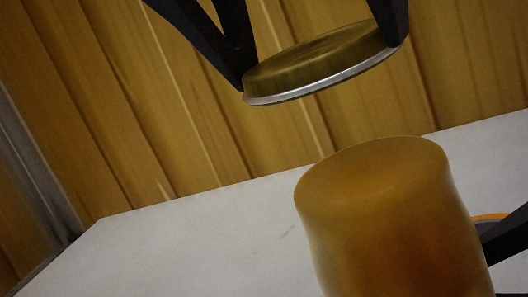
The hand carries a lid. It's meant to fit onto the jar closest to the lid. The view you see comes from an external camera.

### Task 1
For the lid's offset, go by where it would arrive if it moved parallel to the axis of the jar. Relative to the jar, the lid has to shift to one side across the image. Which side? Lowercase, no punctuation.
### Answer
right

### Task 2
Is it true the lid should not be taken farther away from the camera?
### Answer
Yes

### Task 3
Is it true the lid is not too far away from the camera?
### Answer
No

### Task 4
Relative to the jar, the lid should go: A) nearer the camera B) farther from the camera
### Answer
A
